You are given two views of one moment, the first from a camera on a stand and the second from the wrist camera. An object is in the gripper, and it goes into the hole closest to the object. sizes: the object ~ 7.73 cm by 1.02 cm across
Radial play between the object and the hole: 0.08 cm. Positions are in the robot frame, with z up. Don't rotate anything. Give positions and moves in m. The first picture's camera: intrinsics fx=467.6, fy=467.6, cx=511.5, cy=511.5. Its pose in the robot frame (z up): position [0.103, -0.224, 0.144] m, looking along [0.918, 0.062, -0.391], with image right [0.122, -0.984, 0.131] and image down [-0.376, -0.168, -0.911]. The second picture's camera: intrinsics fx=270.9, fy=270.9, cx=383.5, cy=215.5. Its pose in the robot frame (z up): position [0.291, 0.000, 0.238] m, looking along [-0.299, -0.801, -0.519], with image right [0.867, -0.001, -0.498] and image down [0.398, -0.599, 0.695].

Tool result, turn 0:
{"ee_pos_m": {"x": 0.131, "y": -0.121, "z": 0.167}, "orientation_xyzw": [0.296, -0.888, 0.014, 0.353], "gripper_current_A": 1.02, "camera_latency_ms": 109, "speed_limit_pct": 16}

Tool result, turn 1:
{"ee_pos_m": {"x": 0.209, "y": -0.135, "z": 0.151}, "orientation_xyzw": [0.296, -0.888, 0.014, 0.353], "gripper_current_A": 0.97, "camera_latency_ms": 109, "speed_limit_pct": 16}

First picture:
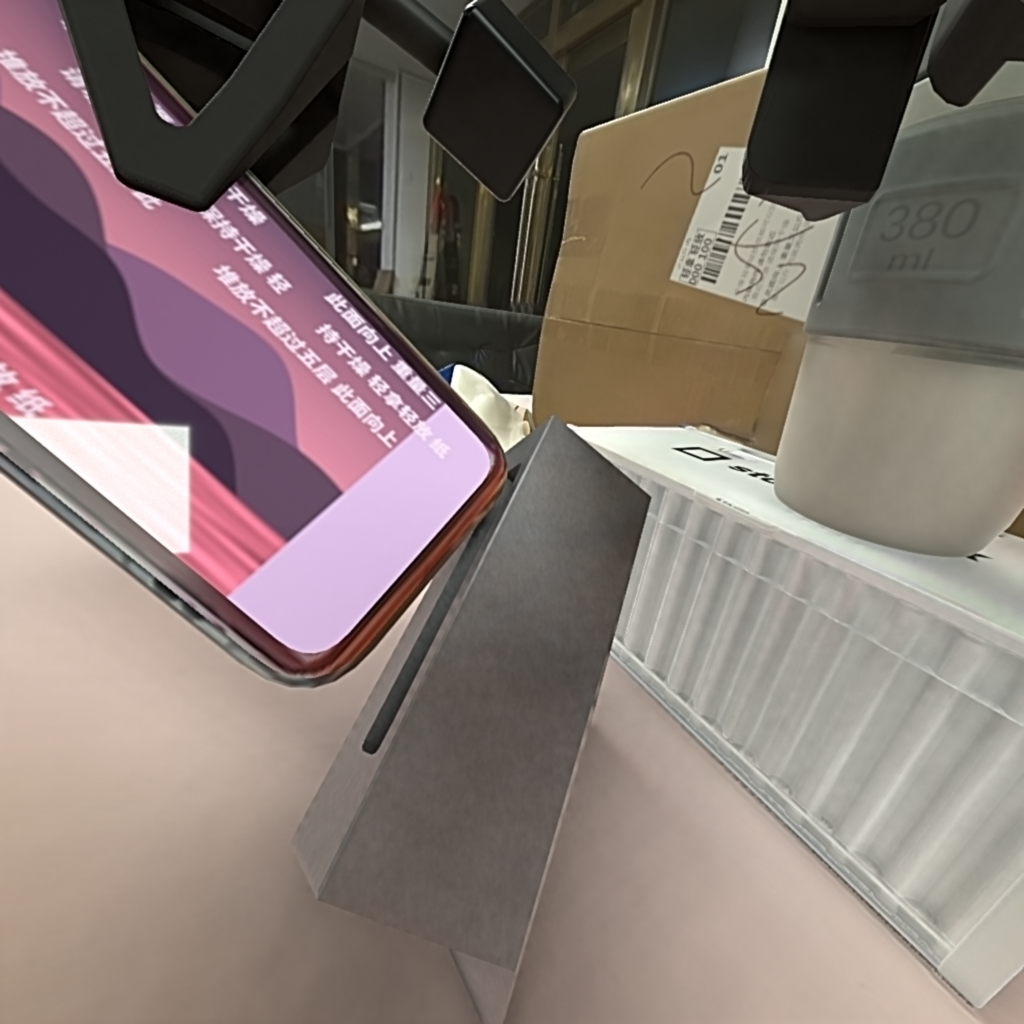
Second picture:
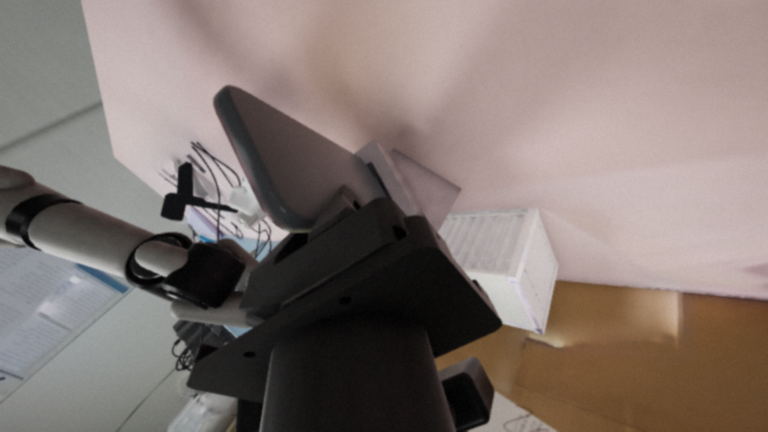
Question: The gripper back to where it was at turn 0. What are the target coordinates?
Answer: {"x": 0.131, "y": -0.121, "z": 0.167}
